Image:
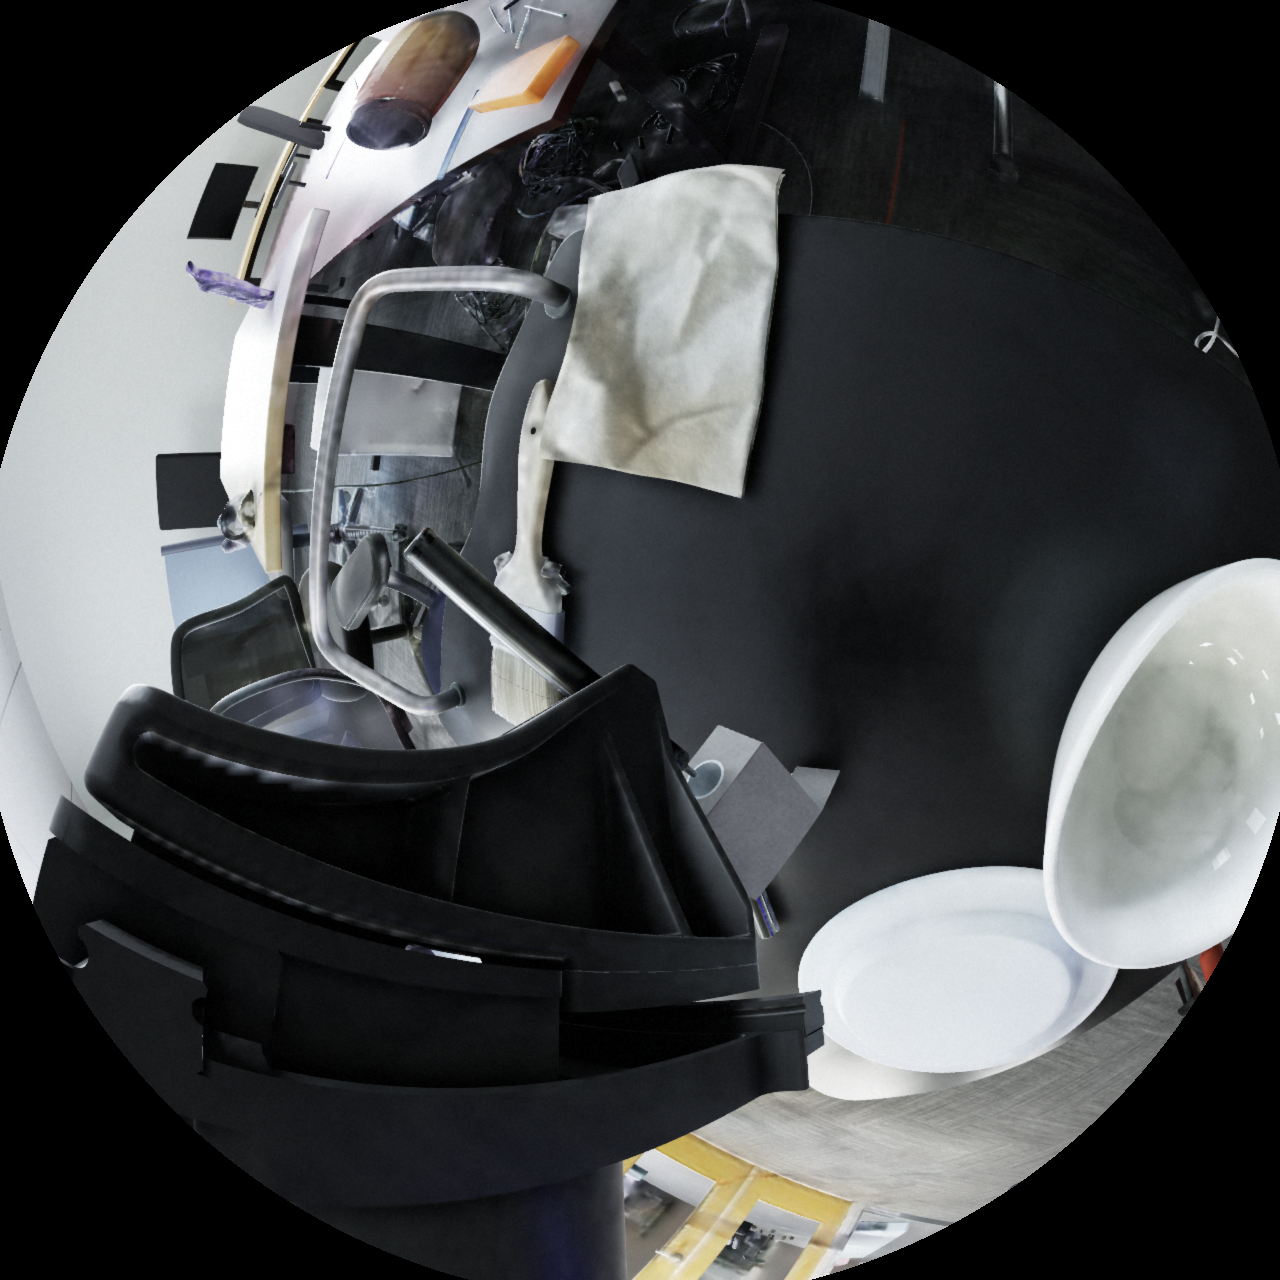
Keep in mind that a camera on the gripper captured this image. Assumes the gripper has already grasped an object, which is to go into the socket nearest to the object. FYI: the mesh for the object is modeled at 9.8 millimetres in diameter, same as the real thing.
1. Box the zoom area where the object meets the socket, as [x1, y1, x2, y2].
[640, 730, 740, 830]
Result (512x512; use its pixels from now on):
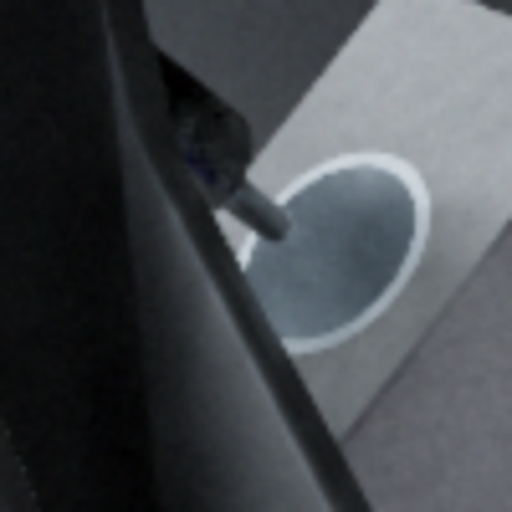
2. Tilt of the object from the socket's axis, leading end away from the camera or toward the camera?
away
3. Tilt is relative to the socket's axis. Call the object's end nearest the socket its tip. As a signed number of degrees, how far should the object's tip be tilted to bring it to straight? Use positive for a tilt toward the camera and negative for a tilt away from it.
+4°
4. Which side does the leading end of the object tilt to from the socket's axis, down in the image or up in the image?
up
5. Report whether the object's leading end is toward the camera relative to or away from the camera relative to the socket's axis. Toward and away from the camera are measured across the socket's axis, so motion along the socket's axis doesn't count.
away
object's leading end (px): [285, 232]
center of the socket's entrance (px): [328, 251]
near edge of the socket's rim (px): [380, 298]
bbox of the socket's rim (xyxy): [243, 165, 416, 340]
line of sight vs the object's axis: 45°
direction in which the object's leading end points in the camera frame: [0.63, 0.61, 0.47]
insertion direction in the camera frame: [0.62, 0.67, 0.40]
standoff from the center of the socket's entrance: 0 mm
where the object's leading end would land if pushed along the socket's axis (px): [287, 235]
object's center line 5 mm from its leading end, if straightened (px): [239, 191]
